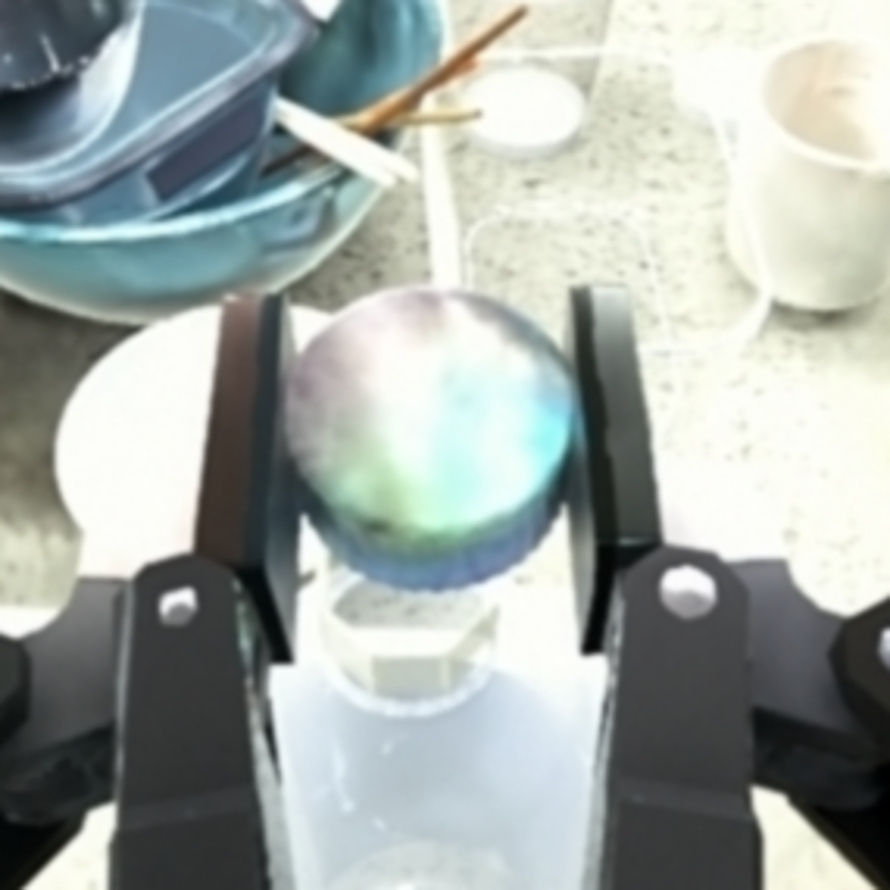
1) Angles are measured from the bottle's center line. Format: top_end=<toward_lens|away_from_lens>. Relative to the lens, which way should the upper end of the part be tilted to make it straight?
top_end=away_from_lens
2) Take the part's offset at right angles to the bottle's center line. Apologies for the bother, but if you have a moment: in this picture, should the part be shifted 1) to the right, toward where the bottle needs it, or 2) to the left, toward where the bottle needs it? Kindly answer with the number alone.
2
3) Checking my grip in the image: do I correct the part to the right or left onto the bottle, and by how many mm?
Left, 4.0 mm
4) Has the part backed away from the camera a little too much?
No
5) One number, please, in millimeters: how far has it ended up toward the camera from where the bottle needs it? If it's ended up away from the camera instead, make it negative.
+6.2 mm
